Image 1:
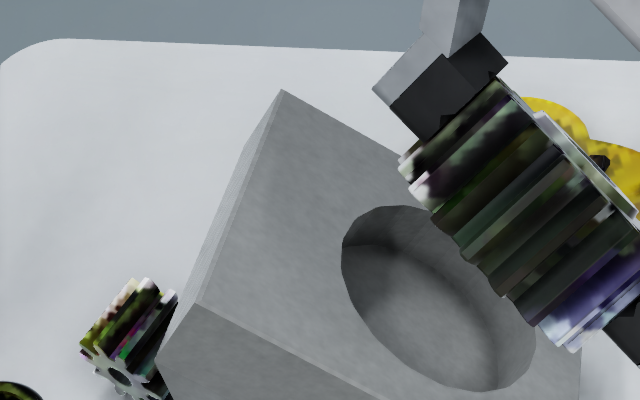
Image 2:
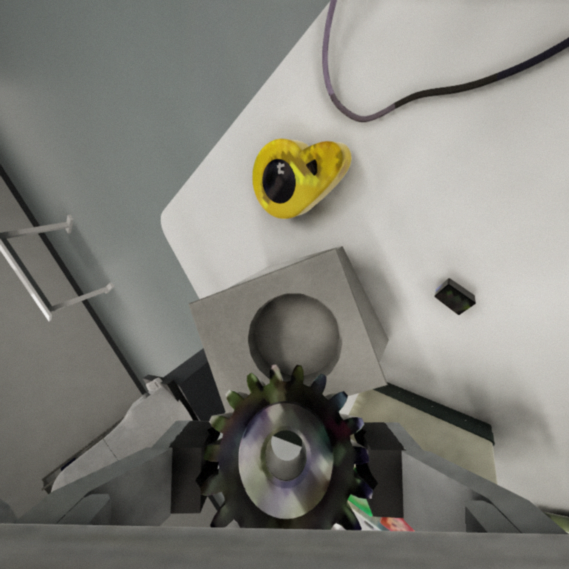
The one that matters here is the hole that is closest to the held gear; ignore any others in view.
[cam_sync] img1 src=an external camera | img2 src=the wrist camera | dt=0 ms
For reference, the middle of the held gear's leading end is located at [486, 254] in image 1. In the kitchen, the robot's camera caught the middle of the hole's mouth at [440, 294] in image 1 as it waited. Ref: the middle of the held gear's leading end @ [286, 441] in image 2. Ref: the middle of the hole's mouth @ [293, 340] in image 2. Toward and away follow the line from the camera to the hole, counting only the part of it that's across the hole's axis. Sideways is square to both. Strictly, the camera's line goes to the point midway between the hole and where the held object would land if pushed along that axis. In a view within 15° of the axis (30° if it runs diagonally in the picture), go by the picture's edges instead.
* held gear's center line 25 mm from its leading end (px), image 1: [582, 166]
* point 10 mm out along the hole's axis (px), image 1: [463, 268]
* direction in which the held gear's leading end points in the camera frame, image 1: [-0.71, 0.68, 0.21]
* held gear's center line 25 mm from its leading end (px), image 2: [285, 454]
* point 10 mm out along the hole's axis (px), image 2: [291, 345]
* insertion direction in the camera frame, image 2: [0.14, -0.01, 0.99]
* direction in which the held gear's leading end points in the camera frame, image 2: [0.02, 0.46, 0.89]
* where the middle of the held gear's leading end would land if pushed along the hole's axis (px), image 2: [295, 393]
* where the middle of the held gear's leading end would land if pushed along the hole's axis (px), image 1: [387, 362]
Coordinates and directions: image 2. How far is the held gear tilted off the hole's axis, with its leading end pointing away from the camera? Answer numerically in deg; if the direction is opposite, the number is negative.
+29
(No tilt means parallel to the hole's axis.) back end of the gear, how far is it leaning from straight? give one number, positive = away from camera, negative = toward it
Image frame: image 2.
-29°
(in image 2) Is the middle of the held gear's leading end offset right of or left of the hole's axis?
right
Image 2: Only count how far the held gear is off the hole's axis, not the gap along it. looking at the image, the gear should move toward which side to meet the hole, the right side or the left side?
the left side
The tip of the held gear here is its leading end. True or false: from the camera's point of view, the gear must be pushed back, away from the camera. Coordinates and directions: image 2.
False
